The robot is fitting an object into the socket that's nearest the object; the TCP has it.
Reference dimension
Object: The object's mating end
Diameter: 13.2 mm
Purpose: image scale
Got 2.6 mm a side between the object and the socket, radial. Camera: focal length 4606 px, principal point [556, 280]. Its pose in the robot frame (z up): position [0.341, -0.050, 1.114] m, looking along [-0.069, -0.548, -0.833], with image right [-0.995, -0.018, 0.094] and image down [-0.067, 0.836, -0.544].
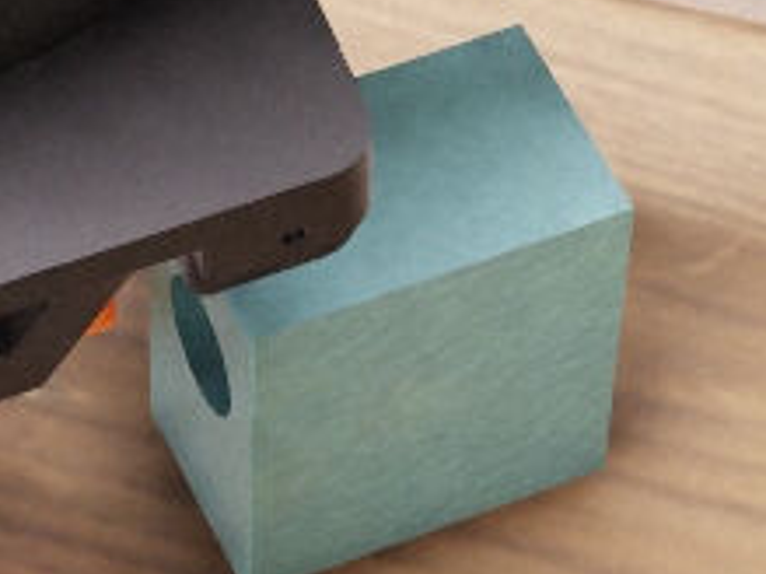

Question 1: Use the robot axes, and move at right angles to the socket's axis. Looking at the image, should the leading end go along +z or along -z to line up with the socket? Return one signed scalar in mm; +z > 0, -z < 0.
-5.9
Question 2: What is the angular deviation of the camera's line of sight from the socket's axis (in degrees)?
77
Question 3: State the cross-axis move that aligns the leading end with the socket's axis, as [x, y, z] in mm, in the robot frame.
[-3.8, 7.6, -5.9]
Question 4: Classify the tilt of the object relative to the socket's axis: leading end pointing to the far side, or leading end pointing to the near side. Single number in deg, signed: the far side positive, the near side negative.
1
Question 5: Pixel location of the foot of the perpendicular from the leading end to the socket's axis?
[129, 370]
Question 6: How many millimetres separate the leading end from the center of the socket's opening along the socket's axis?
9.2 mm
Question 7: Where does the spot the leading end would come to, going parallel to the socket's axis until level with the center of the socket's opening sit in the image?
[174, 264]
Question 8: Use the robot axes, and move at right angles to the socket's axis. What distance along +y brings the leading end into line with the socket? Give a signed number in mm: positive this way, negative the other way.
7.6
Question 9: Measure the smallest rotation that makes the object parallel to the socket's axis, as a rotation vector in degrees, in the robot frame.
[-1, 1, 1]
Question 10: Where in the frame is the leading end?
[103, 288]
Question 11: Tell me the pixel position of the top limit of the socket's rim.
[175, 272]
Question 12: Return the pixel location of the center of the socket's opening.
[200, 345]
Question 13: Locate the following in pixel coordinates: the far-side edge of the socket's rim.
[183, 350]
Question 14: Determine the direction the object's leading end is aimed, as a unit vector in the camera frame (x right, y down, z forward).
[0.90, -0.28, 0.32]
